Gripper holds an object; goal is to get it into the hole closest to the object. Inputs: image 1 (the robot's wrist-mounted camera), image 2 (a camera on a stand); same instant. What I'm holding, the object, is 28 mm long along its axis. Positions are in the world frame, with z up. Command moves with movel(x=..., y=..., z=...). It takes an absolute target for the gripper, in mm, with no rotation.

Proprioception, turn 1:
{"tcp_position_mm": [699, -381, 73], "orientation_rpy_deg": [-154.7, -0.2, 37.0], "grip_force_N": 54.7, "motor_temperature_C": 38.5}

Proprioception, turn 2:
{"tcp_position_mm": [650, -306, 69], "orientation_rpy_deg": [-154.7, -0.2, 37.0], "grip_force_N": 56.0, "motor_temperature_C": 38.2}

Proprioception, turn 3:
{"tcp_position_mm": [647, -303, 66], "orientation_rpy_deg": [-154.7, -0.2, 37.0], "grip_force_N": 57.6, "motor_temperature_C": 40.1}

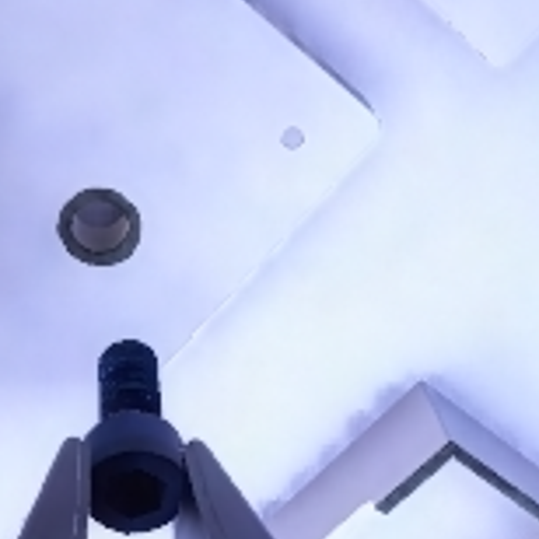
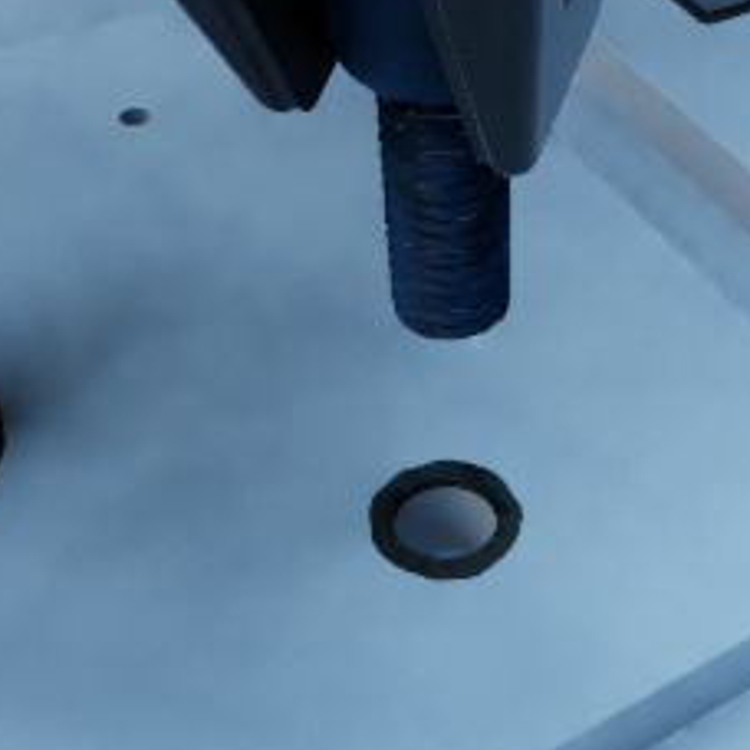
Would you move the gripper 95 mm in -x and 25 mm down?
movel(x=552, y=-303, z=41)
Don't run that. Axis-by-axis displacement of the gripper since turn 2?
[-3, 3, -3]
